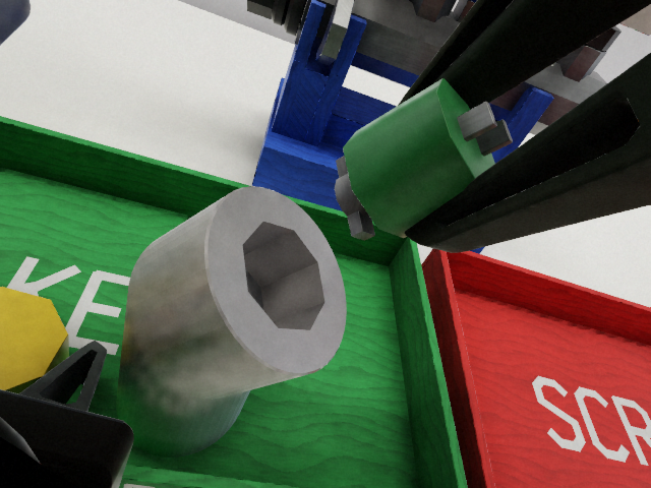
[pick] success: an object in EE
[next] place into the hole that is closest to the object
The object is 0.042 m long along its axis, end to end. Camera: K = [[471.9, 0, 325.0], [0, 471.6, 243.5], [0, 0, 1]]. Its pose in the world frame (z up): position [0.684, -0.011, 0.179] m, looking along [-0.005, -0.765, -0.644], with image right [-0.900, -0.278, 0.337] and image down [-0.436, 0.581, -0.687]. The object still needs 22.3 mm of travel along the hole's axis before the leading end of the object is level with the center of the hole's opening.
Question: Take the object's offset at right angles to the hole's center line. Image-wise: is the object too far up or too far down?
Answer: Too far up
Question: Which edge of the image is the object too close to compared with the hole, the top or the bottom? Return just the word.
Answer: top
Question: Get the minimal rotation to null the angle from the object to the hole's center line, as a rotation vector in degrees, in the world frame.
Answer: [0, 0, 0]
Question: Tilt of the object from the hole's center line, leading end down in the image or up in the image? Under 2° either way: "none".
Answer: none
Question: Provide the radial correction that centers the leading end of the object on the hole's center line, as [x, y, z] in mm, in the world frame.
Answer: [-5.3, 13.9, -3.3]
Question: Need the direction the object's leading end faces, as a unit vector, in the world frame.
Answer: [0.52, 0.00, -0.85]
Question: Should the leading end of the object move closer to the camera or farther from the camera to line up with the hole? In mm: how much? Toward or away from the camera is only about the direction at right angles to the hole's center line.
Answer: closer, 10 mm
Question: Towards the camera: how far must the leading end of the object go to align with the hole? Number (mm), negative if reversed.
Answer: +10
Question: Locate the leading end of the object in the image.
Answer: [349, 200]
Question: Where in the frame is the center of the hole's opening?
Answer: [286, 275]
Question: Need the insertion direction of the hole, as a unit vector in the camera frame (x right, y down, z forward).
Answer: [-0.76, 0.35, 0.54]
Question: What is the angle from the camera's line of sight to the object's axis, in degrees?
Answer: 62°
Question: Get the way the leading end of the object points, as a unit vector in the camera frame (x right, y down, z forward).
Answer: [-0.76, 0.35, 0.55]
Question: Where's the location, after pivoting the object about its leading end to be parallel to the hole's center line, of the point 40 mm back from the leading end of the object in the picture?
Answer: [490, 127]
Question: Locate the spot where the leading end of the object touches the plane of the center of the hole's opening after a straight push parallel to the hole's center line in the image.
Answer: [289, 230]
